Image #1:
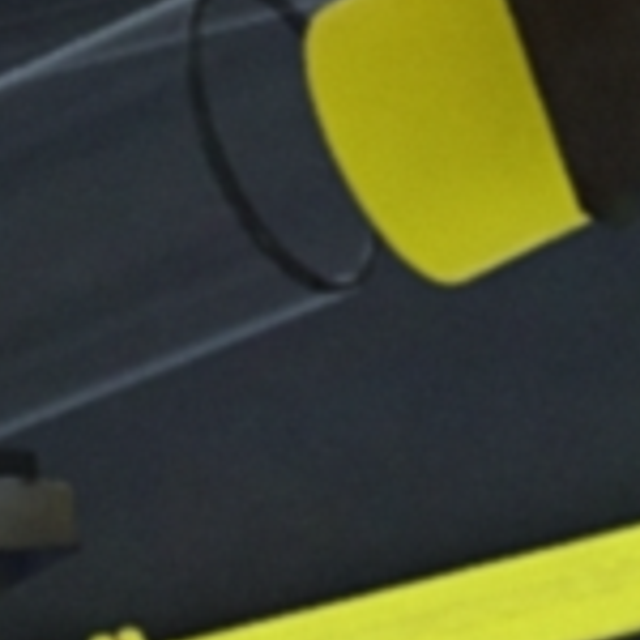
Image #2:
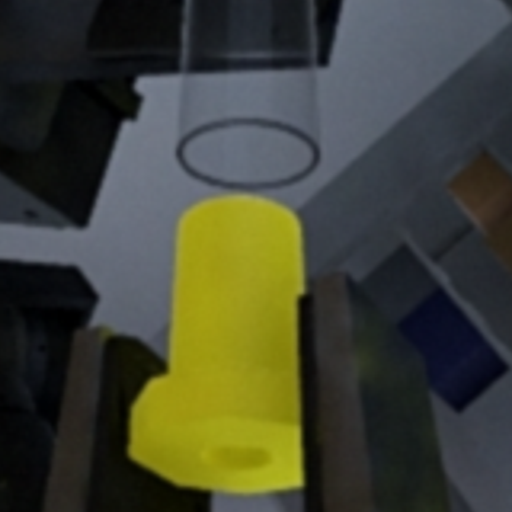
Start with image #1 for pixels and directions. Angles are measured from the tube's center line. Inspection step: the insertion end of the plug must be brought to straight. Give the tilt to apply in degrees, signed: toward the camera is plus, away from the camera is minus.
-5°

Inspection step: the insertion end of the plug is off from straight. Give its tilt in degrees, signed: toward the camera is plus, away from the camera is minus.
5°

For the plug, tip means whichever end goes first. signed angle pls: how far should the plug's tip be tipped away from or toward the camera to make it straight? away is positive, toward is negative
+5°

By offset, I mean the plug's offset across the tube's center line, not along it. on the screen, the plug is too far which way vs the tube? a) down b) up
a

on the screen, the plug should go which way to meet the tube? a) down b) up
b

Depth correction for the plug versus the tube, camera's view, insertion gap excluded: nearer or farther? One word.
farther

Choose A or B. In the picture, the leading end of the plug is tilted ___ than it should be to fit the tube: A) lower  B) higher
A
